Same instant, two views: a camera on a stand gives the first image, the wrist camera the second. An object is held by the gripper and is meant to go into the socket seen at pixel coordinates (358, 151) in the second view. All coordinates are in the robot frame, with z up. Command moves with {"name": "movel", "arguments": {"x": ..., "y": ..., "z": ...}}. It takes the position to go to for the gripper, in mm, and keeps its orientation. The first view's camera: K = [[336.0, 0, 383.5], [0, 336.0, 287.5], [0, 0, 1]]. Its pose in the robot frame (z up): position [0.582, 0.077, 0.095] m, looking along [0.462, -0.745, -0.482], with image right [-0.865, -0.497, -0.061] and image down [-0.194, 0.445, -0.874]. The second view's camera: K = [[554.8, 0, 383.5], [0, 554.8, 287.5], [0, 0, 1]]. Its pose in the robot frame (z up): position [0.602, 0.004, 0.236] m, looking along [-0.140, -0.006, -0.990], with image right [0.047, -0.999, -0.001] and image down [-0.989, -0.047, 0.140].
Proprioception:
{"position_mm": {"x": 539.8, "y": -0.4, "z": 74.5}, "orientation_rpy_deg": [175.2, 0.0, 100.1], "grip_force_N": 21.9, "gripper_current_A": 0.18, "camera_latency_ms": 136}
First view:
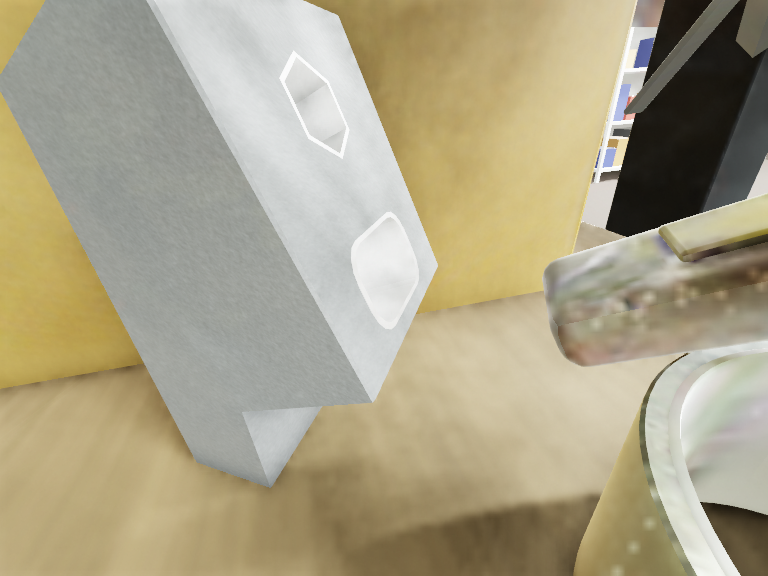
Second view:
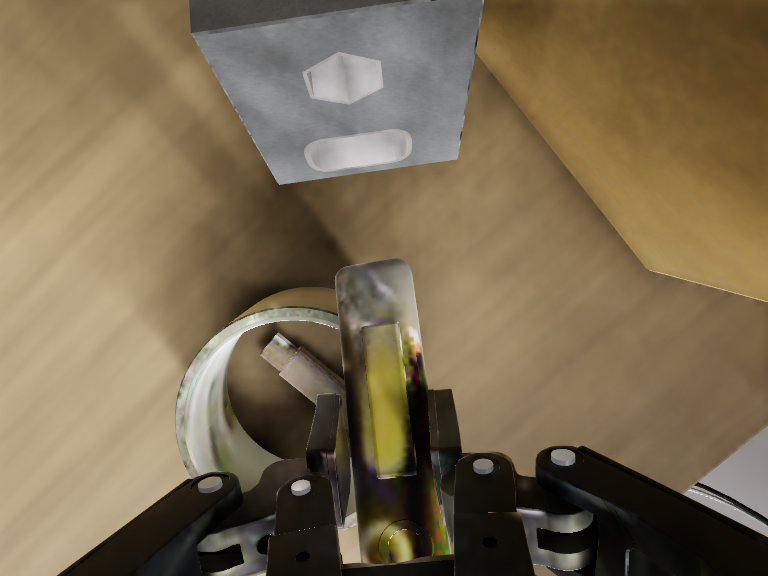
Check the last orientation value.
[175.2, 0.0, 100.1]
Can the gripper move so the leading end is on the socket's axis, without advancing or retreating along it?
{"name": "movel", "arguments": {"x": 547.3, "y": -0.2, "z": 93.4}}
